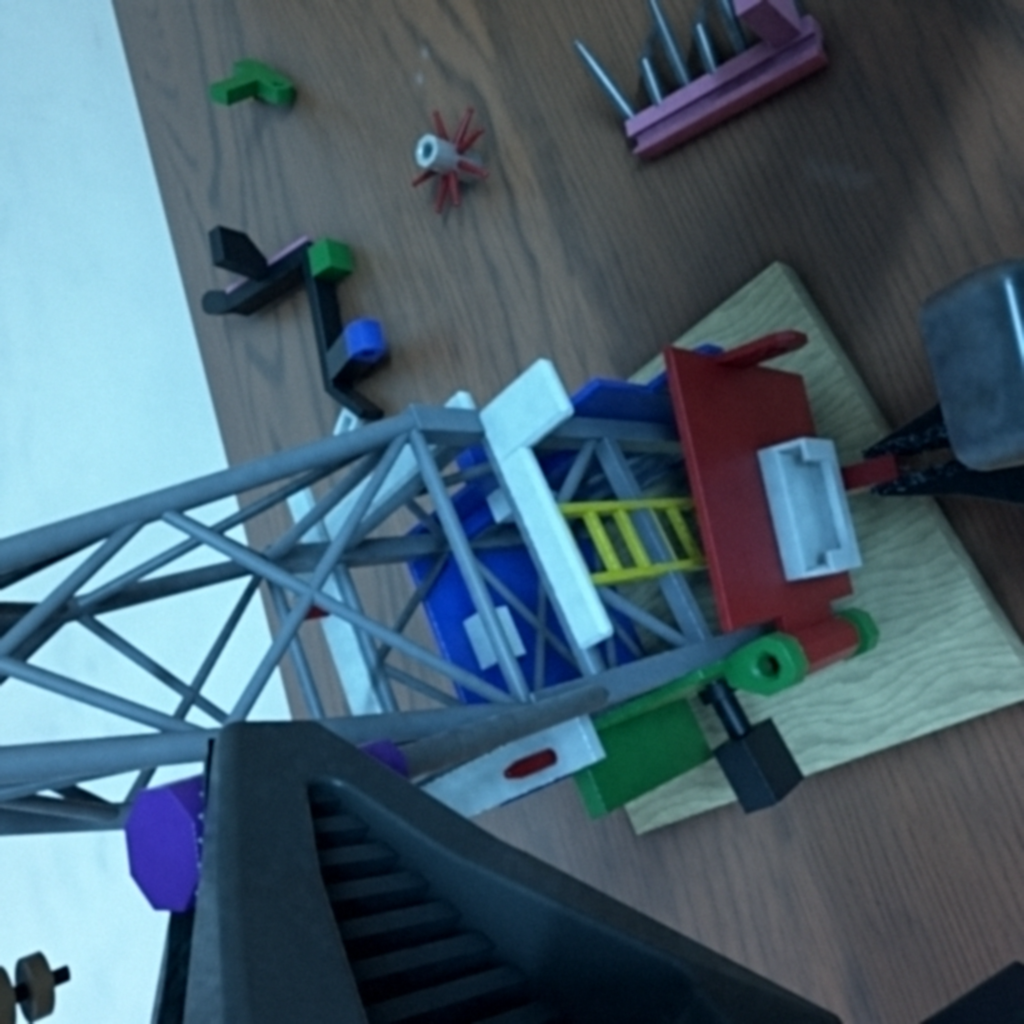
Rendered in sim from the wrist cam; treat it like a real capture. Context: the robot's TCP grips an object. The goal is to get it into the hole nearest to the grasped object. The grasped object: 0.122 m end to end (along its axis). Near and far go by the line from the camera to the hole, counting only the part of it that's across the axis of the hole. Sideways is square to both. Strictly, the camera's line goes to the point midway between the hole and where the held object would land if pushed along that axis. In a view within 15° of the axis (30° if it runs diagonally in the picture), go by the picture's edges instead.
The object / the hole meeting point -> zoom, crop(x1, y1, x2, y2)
crop(520, 490, 900, 870)
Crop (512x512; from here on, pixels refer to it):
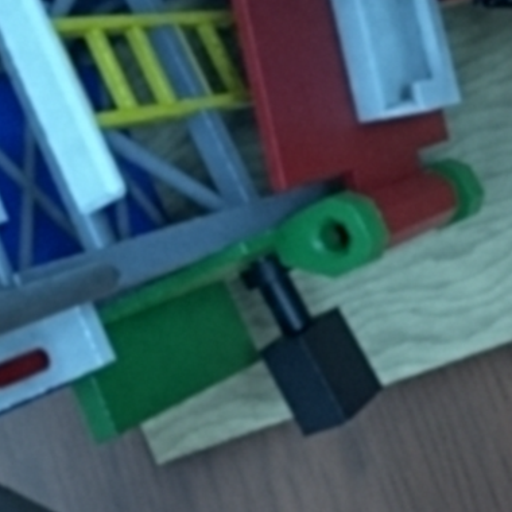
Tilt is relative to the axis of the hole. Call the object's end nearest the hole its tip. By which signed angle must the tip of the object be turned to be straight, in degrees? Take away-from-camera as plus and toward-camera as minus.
-9°
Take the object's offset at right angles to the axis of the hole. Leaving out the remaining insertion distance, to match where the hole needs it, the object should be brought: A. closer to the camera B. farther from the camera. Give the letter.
A
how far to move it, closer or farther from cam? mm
closer, 9 mm
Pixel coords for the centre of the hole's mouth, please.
(331, 238)
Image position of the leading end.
(115, 274)
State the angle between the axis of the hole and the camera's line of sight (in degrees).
28°
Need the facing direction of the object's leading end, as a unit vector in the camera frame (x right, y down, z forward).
[0.55, 0.02, 0.83]
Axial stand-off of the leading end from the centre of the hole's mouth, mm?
64 mm
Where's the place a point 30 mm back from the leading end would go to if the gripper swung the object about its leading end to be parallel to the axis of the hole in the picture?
(8, 310)
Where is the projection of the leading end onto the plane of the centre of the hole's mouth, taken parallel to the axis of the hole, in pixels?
(281, 217)
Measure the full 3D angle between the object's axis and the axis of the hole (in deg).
9°
